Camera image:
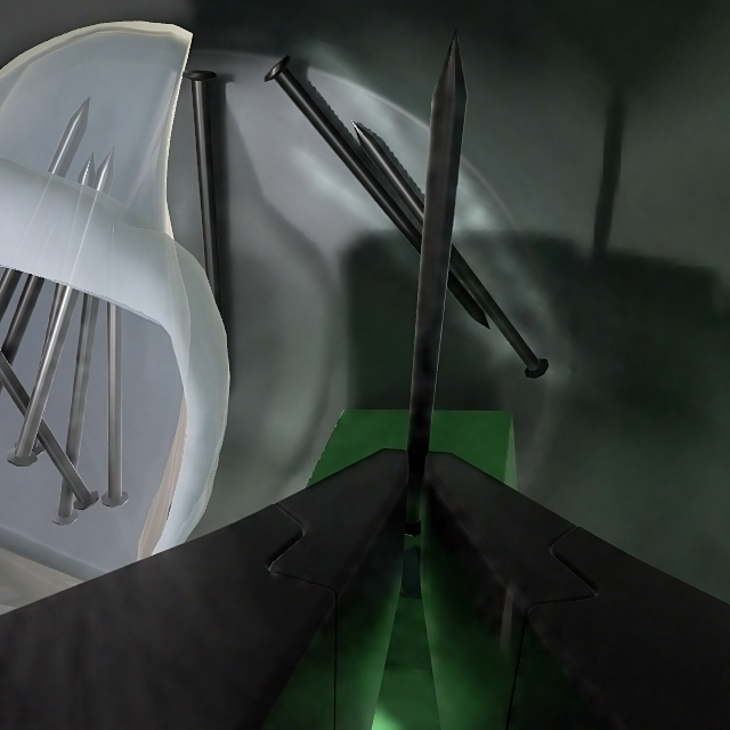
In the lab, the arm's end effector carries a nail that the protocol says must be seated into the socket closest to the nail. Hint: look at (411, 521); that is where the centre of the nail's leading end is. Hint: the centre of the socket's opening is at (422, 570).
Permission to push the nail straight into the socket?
Not yet. Swing the nail's back end 9.0 degrees left and 13.4 degrees away from the camera, pivoting on its leading end. Then push it straight in.
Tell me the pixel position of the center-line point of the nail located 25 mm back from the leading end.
(420, 421)
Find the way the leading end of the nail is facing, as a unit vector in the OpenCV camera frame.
[0.00, 0.73, 0.68]
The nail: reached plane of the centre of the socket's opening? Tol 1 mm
No
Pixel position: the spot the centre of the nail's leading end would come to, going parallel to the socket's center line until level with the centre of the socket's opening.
(420, 570)
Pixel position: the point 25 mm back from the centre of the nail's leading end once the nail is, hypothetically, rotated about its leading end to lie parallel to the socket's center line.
(387, 398)
